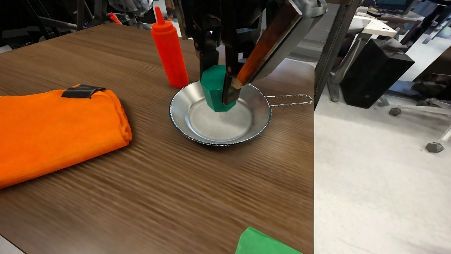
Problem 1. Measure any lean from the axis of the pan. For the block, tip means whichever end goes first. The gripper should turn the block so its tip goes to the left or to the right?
So the tip goes to the left.
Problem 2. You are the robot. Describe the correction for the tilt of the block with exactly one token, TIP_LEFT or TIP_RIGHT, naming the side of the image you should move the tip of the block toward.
TIP_LEFT
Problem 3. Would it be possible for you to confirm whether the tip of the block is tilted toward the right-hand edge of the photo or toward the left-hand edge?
It is tilted toward the right-hand edge.
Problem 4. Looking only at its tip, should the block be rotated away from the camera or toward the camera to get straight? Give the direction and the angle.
Toward the camera, 13°
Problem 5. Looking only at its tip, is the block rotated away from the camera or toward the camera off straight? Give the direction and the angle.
Away from the camera, 13°
